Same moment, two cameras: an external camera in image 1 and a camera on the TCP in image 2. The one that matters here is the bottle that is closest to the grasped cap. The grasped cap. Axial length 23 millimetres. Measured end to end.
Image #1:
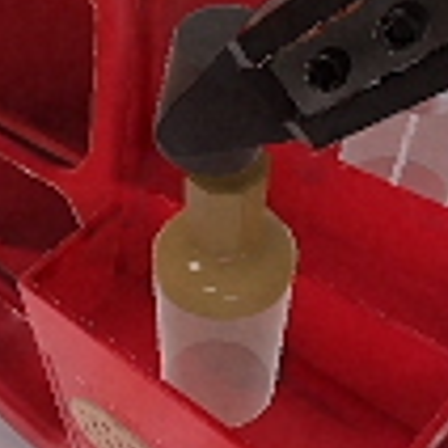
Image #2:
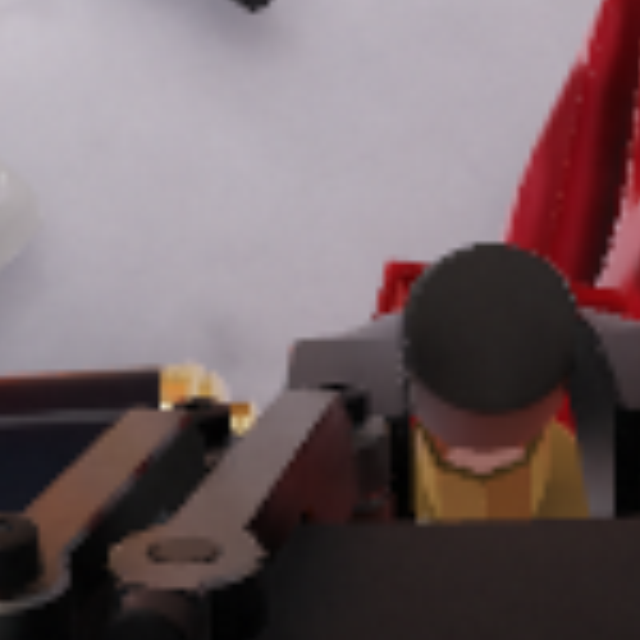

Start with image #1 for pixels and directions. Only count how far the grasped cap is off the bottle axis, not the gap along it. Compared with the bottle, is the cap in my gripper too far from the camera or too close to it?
It's too far from the camera.
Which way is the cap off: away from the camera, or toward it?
away
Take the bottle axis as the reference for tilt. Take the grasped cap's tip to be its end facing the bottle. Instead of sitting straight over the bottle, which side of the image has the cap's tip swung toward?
Left
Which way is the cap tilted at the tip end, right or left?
Left
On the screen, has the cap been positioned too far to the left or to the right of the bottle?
It has been positioned too far to the left.
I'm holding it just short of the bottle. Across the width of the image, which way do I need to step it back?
To the right.
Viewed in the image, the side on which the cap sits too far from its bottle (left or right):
Left
